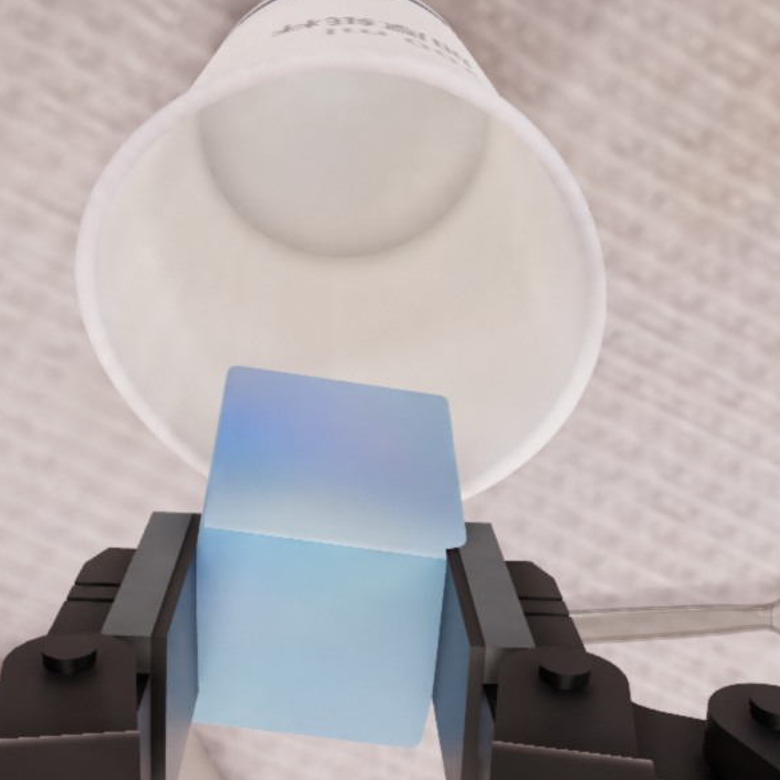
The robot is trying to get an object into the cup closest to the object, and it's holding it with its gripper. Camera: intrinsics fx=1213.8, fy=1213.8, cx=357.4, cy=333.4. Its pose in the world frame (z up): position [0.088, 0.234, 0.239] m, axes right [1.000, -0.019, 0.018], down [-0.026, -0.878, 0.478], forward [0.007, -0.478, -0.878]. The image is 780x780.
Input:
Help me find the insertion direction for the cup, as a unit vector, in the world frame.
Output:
[0.00, 0.00, -1.00]
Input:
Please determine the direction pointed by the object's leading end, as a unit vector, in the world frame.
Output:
[0.01, 0.00, -1.00]
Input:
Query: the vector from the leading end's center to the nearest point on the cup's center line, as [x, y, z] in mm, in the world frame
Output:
[3.4, 24.4, 0.0]
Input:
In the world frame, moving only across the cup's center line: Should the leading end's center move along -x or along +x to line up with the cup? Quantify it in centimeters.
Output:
0.34 cm +x
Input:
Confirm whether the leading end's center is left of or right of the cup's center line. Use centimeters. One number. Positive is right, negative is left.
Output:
-0.26
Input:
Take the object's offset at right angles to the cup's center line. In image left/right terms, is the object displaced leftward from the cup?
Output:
Yes
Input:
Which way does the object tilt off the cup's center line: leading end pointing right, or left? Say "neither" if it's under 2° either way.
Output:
neither
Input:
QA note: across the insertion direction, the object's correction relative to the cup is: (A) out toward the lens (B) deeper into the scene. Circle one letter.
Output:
A
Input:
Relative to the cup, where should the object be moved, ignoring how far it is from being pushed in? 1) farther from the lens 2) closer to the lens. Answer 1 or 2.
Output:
2
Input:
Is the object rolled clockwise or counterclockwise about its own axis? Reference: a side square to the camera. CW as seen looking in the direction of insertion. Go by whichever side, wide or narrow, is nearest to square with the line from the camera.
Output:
clockwise
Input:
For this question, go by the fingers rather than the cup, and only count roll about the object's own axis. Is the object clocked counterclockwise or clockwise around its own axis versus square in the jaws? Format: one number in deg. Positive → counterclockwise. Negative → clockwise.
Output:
-7
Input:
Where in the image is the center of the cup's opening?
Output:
(340, 312)
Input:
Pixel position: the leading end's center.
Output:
(322, 467)
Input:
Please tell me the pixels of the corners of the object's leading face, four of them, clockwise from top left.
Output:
(228, 360), (449, 393), (407, 564), (203, 536)
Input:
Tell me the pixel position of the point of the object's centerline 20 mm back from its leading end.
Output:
(319, 551)
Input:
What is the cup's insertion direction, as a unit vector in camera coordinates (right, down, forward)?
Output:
[-0.02, -0.48, 0.88]
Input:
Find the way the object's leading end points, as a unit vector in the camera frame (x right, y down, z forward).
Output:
[-0.01, -0.48, 0.88]
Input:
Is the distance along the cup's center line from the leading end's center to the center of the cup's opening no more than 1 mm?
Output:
no
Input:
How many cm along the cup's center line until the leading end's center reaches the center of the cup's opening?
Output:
0.33 cm
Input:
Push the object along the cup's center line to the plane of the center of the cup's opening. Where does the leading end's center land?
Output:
(322, 454)
